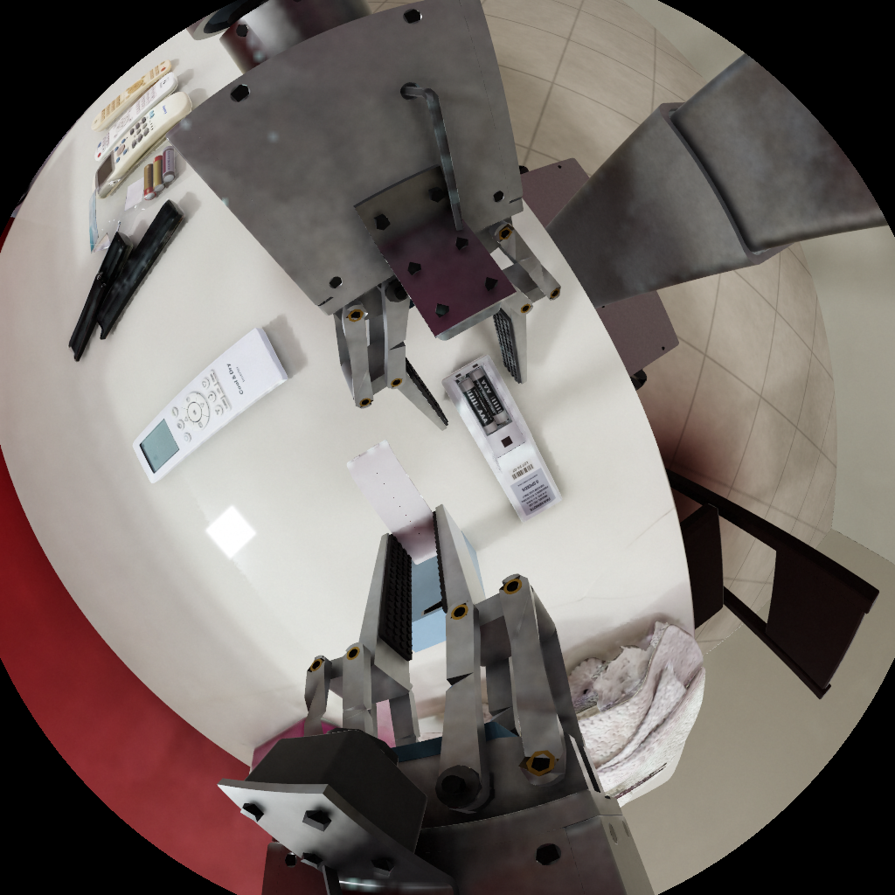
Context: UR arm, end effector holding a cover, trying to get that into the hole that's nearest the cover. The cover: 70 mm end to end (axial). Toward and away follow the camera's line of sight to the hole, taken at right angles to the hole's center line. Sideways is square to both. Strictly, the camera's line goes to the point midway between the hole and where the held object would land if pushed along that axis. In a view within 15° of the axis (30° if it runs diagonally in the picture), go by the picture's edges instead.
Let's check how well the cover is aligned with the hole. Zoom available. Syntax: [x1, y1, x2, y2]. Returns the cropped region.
[290, 440, 560, 710]
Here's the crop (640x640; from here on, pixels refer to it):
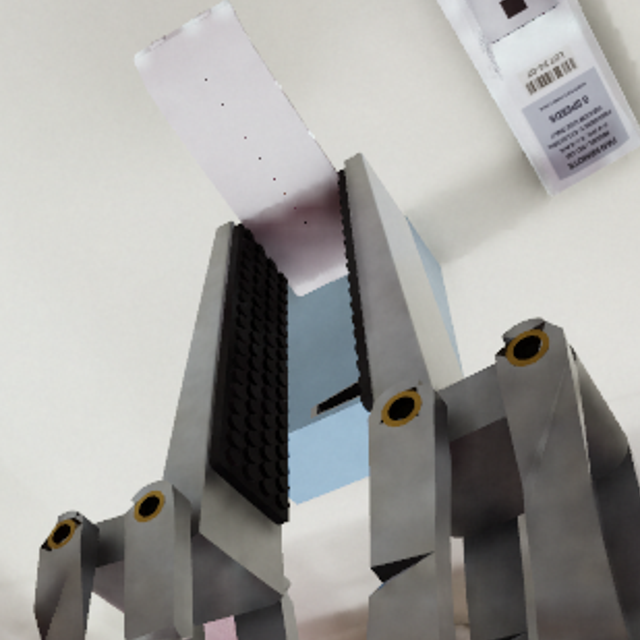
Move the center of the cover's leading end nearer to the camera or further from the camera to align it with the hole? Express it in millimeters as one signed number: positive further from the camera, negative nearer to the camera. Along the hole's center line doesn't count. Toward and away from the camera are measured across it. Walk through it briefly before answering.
Leading end at [344, 272], hole at [360, 388]
Gap along the axis ≈ 39.2 mm
Pushed straight in, it lands at [424, 378]
Its miss has a component of 31.6 px nearer to the camera
Scale that way ≈ 2.1 px/mm
Offset = 31.6 / 2.1 = 15.0 mm
So: 15.0
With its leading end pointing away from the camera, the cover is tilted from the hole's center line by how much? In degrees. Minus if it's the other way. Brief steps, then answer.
If it were straight, the cover would be seen about 63° from end-on
It's seen about 62° from end-on
Its back end leans 63 - 62 = 1° nearer to the camera, so its leading end points further from the camera
So: 1
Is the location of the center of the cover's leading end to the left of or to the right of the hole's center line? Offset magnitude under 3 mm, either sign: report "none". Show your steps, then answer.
Leading end at [344, 272], hole at [360, 388]
Gap along the axis ≈ 39.2 mm
Pushed straight in, it lands at [424, 378]
Its miss has a component of 56.1 px to the right
Scale that way ≈ 3.73 px/mm
Offset = 56.1 / 3.73 = 15.0 mm
So: right
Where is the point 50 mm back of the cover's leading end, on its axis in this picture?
[227, 104]
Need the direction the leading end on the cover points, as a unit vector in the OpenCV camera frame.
[0.50, 0.83, 0.24]
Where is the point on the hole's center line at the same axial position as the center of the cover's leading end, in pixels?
[279, 287]
